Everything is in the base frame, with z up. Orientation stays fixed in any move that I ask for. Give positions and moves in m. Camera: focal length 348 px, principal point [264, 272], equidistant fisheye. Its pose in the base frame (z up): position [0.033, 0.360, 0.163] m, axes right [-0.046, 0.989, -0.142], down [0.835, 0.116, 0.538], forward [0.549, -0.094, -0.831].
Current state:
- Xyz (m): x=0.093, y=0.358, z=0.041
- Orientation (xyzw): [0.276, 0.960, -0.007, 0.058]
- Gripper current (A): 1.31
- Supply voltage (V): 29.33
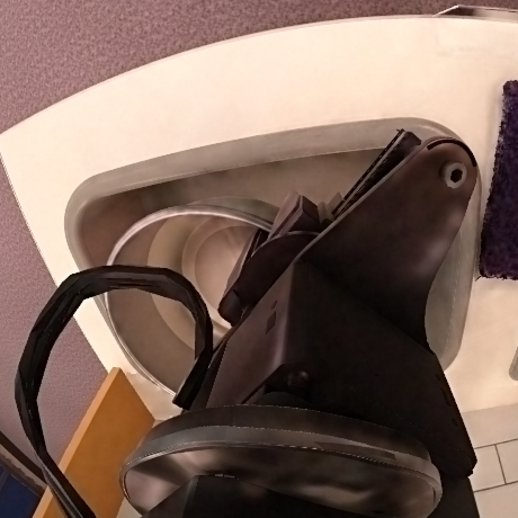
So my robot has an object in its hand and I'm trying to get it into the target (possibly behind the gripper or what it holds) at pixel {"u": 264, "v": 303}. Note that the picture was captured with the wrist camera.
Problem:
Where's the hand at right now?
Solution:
x=0.093, y=0.358, z=0.041

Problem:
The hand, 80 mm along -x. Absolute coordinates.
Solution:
x=0.013, y=0.358, z=0.041

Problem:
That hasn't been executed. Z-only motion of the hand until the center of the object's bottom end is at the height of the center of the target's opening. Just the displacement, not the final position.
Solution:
x=0.000, y=0.000, z=-0.004
